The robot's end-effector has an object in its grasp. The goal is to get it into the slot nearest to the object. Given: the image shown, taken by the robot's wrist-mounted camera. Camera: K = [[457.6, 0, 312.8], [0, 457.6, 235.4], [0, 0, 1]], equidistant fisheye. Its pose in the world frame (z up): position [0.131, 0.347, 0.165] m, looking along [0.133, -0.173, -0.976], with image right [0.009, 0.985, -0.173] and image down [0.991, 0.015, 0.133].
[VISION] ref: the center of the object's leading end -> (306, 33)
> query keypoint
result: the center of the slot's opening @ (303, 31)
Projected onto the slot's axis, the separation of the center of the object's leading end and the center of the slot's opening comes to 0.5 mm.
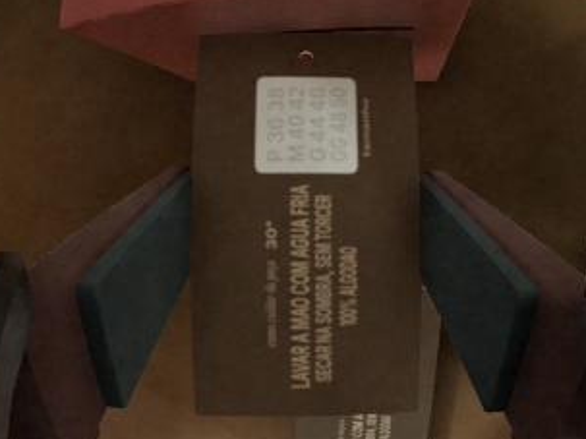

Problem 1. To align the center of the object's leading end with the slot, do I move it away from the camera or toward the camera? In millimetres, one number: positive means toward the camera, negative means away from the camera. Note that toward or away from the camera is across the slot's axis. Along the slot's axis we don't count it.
0.2

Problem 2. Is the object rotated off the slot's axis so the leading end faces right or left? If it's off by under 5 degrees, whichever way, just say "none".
none

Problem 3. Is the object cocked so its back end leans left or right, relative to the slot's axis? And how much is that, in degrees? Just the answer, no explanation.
0 degrees

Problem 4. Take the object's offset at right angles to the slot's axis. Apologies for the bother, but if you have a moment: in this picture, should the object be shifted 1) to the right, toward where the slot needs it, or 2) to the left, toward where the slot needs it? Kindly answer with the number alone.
2

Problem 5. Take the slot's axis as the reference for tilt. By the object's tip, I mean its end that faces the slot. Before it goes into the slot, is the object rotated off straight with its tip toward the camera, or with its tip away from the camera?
It's rotated with its tip away from the camera.

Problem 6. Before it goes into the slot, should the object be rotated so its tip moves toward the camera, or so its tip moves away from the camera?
It should be rotated so its tip moves toward the camera.

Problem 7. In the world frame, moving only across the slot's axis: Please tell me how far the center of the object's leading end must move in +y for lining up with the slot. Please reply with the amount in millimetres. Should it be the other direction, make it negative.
-0.7

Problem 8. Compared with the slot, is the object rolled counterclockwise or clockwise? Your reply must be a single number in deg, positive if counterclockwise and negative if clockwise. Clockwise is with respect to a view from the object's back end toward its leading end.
-13

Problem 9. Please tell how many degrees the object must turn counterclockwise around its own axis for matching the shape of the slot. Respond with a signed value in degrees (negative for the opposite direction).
13

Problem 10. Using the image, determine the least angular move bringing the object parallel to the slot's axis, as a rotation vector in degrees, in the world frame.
[0, 10, -1]

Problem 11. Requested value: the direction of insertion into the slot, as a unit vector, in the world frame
[-1.00, 0.00, 0.00]
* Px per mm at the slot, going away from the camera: 1.3
